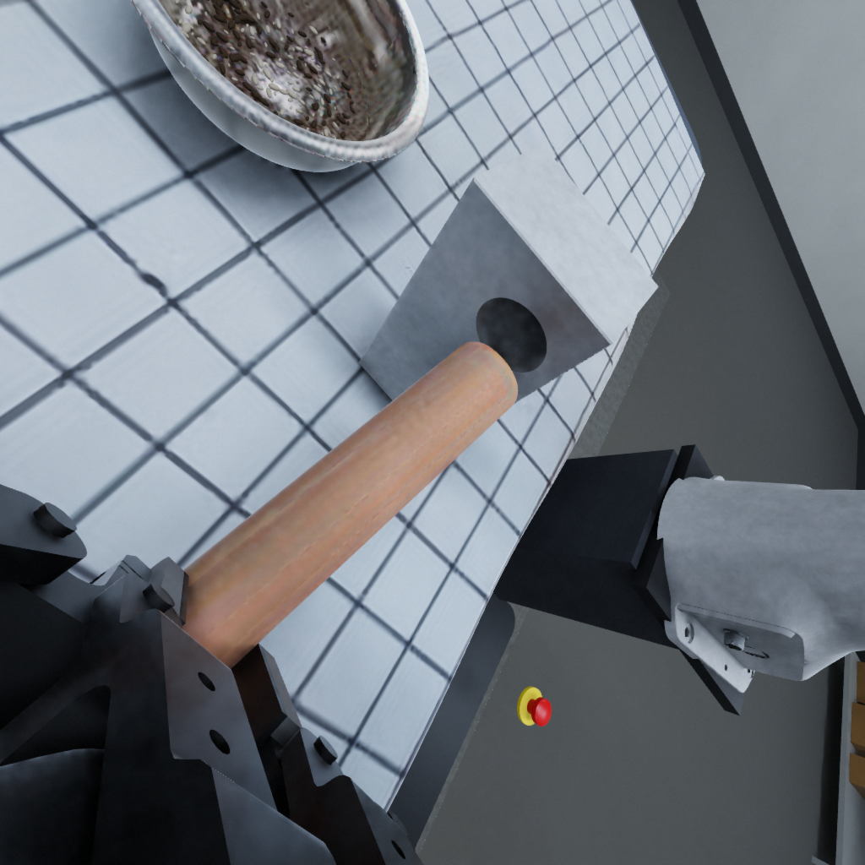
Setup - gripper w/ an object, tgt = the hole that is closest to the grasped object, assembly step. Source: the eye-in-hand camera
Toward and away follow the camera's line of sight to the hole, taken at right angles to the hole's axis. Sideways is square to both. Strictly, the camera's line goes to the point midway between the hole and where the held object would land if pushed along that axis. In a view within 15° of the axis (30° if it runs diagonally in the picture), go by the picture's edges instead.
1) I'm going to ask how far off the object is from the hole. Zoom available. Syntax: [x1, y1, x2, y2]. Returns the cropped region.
[350, 190, 700, 540]
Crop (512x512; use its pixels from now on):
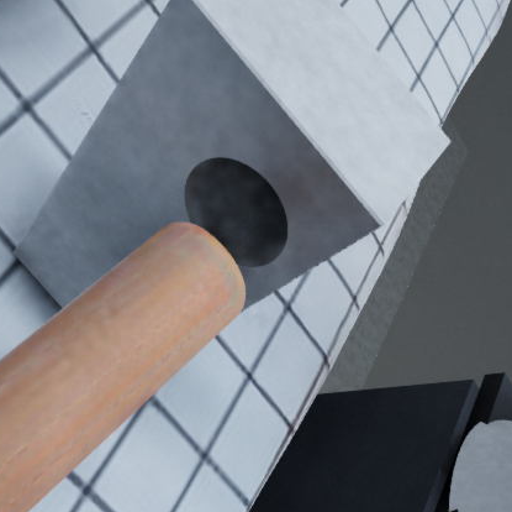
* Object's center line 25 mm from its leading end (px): (135, 327)

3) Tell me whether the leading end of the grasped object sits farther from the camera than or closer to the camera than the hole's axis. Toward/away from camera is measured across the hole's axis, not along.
Farther
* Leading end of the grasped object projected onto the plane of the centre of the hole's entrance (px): (240, 233)

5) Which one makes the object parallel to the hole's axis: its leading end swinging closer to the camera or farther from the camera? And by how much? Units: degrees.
12° farther

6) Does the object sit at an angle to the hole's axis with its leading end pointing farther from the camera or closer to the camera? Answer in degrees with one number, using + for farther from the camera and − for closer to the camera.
-12
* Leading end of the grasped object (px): (208, 264)
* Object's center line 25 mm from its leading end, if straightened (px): (146, 323)
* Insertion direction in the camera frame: [0.61, -0.59, 0.52]
